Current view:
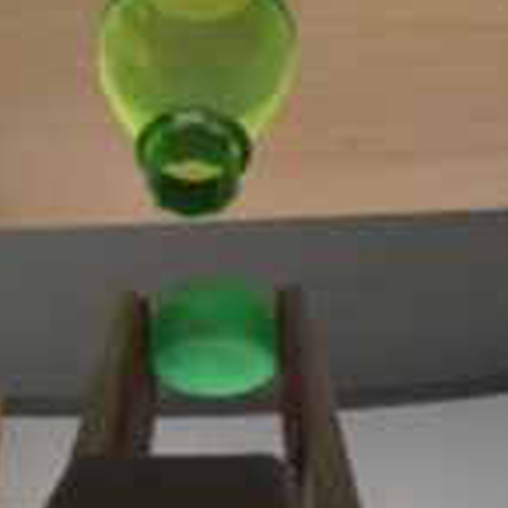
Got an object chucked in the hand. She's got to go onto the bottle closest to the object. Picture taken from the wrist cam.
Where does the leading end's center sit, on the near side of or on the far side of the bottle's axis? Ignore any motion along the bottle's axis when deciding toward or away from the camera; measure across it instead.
far side
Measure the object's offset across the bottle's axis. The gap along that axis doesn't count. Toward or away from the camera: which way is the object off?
Away from the camera
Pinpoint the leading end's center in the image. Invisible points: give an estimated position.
[214, 315]
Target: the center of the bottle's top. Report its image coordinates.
[192, 189]
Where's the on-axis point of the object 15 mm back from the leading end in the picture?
[214, 368]
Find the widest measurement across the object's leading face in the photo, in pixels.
118 px
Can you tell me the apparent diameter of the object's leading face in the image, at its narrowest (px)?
66 px
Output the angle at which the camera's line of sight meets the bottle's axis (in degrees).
48 deg
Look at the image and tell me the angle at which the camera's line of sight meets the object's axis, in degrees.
56 deg
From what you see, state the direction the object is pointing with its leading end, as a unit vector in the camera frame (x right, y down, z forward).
[-0.02, -0.73, 0.69]
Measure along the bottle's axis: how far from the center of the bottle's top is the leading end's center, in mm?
32.1 mm
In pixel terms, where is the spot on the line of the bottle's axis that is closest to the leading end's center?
[190, 292]
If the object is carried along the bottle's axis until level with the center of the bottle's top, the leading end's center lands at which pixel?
[213, 214]
